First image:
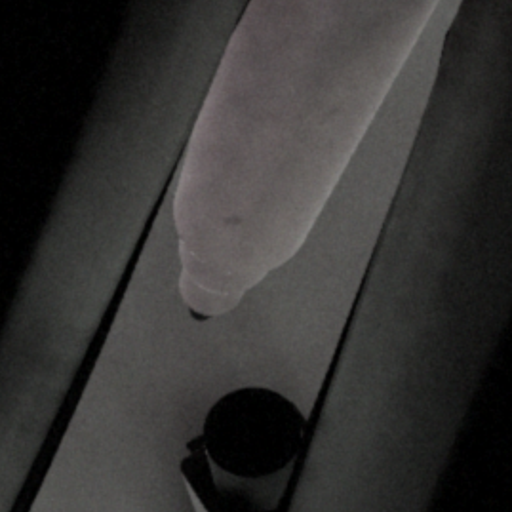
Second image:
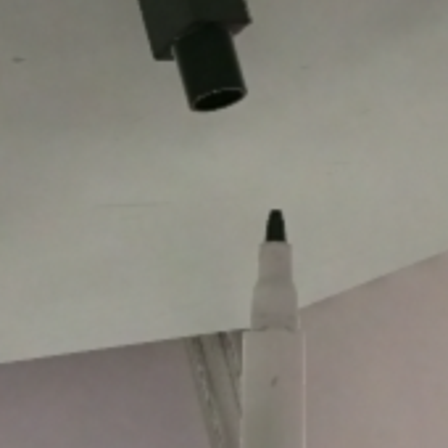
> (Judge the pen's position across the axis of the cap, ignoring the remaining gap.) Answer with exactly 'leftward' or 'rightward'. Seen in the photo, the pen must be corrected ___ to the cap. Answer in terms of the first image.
rightward
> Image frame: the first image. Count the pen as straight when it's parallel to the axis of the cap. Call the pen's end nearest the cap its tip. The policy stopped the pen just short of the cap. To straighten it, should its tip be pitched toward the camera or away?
Its tip should be pitched toward the camera.
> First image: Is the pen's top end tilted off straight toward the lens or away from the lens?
Toward the lens, 9.3 degrees.
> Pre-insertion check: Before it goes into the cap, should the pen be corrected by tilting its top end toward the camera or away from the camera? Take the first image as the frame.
Its top end should be tilted 9.3° away from the camera.
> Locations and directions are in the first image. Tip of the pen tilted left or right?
Left
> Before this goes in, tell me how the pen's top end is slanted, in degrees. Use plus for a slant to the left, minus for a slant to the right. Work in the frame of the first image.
-13.5°
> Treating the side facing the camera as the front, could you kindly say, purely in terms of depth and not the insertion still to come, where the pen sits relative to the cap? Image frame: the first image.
Behind it
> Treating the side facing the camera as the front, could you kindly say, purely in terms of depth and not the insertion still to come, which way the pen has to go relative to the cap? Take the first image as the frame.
Toward the front
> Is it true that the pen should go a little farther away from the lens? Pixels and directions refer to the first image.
No
